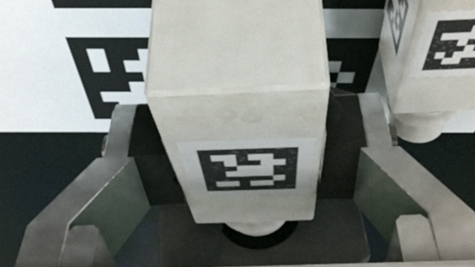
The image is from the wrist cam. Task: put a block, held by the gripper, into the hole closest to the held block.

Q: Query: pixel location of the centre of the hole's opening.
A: (257, 209)
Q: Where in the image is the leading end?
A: (257, 205)
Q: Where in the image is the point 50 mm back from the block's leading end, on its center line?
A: (247, 121)
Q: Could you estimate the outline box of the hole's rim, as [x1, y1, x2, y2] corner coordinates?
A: [216, 173, 300, 249]
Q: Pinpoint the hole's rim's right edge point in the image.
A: (299, 205)
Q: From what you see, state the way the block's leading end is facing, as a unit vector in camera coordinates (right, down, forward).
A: [0.07, 0.47, 0.88]
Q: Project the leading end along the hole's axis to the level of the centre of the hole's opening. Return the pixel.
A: (257, 209)
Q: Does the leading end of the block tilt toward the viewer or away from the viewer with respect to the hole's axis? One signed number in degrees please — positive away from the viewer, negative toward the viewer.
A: +5
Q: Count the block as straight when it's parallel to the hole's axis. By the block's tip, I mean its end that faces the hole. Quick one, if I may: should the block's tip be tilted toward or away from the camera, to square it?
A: Toward
